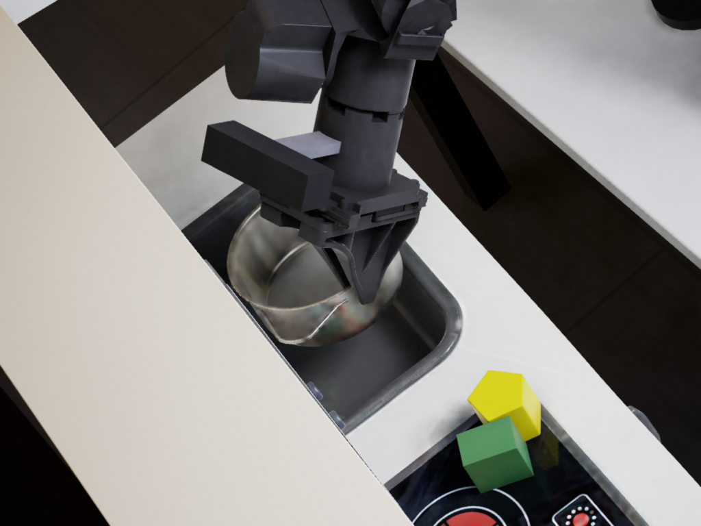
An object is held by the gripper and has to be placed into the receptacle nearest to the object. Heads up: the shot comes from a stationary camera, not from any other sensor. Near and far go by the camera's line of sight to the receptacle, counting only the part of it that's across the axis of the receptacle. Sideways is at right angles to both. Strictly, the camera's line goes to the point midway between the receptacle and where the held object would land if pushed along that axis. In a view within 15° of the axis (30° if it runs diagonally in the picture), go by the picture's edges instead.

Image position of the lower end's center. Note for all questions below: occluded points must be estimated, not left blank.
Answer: [332, 289]

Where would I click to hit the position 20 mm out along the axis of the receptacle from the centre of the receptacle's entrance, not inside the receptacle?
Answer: [281, 286]

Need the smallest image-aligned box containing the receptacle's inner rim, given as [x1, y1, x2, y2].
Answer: [131, 144, 464, 470]

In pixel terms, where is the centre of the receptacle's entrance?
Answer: [292, 301]

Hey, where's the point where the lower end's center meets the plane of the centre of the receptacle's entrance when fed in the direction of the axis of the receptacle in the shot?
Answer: [336, 294]

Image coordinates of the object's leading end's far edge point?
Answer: [302, 246]

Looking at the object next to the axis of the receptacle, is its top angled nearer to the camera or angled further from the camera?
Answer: further

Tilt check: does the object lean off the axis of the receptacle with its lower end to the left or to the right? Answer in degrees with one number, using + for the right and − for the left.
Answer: -4

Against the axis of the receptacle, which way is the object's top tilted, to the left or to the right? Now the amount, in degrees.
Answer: right, 4°

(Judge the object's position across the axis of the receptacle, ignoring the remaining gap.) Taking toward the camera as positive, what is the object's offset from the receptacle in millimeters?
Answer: 18.0 mm

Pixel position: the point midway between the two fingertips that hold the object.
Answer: [361, 300]

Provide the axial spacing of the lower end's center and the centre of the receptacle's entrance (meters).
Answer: 0.0074 m
